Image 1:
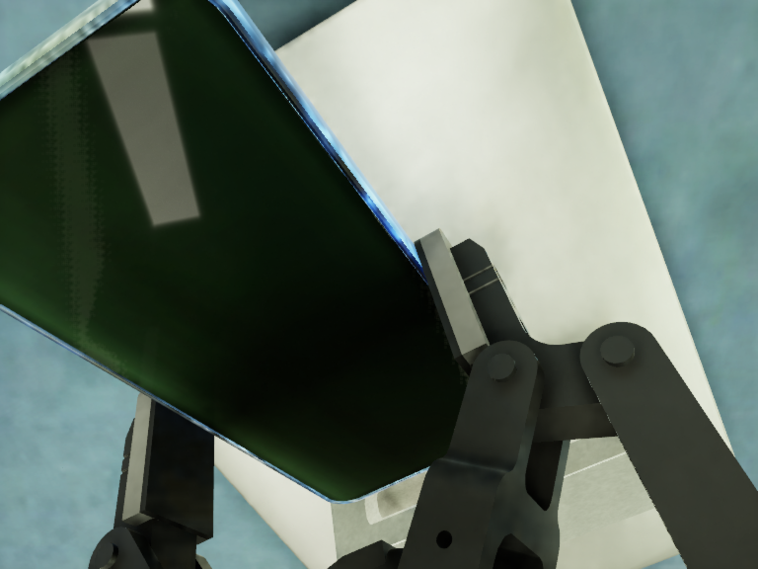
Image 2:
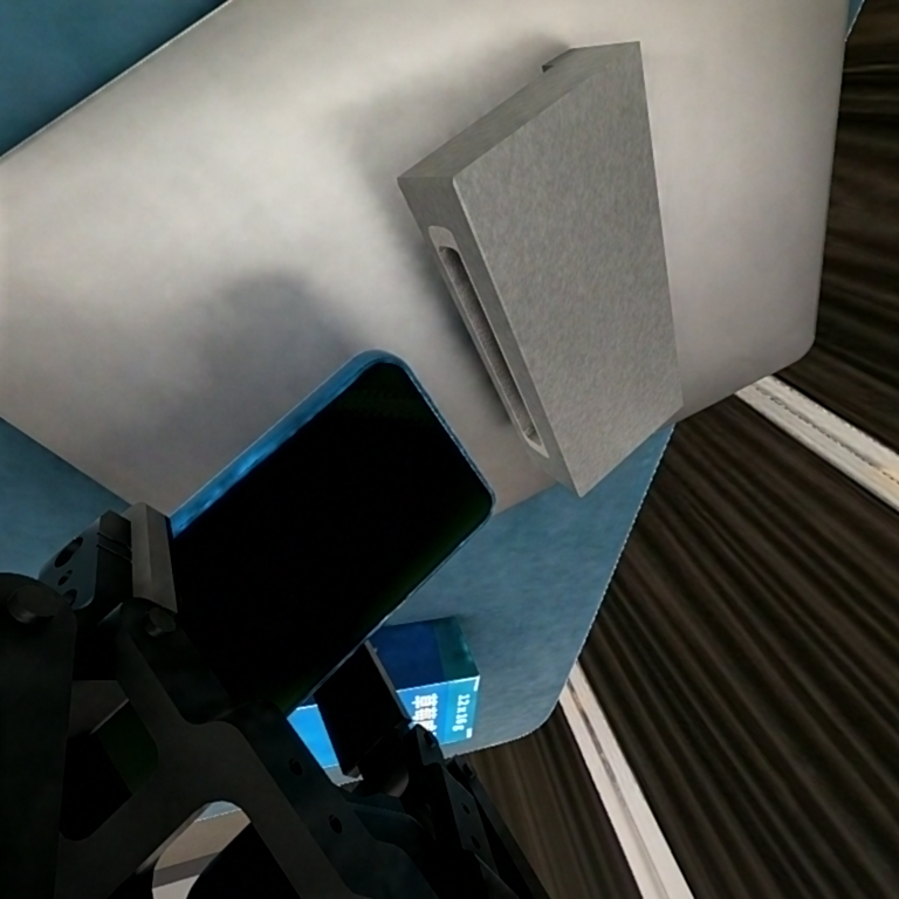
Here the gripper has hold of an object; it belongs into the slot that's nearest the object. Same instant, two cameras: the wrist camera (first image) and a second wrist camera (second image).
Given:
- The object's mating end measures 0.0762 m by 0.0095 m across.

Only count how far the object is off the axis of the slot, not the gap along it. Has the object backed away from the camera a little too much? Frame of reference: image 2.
No
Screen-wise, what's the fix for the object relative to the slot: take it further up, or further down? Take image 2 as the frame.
Take it further up on the screen.
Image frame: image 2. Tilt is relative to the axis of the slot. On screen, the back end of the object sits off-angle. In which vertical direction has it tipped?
Down
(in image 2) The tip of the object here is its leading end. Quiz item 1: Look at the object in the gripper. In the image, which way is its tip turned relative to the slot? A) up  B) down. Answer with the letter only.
A
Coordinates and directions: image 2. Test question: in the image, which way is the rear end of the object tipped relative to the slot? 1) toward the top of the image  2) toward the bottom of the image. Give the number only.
2
